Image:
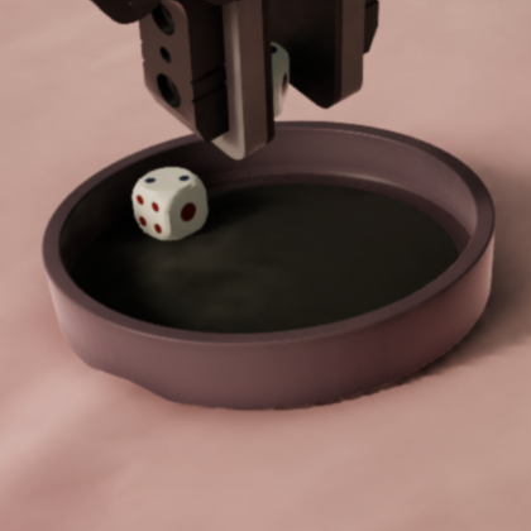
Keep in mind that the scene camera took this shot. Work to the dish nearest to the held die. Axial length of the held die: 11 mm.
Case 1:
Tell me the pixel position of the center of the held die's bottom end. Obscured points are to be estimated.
(255, 103)
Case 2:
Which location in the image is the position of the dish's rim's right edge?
(475, 201)
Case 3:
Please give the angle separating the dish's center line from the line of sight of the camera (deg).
61
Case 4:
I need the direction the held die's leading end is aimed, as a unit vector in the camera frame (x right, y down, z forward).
[-0.01, 0.71, 0.70]
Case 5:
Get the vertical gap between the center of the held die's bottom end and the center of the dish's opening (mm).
23.8
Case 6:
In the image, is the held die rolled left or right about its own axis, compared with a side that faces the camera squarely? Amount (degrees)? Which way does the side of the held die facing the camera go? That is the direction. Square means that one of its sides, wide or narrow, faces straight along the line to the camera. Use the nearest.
13° left
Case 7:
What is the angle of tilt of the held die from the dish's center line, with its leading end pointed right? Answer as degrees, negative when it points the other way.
-3
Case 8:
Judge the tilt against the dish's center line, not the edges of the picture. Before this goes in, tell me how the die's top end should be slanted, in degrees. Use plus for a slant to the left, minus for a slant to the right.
+3°
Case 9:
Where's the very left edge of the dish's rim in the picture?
(59, 241)
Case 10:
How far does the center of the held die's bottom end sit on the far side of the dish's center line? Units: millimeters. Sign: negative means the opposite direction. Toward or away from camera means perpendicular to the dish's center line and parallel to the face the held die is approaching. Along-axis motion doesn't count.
0.8
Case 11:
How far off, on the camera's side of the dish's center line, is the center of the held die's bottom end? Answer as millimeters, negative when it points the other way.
-0.8
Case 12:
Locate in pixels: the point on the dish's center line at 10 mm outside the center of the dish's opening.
(263, 173)
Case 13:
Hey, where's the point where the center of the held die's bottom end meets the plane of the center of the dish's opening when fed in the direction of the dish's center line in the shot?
(266, 219)
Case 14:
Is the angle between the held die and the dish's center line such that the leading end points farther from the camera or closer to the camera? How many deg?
16° farther
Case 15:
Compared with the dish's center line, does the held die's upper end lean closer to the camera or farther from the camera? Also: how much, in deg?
16° closer
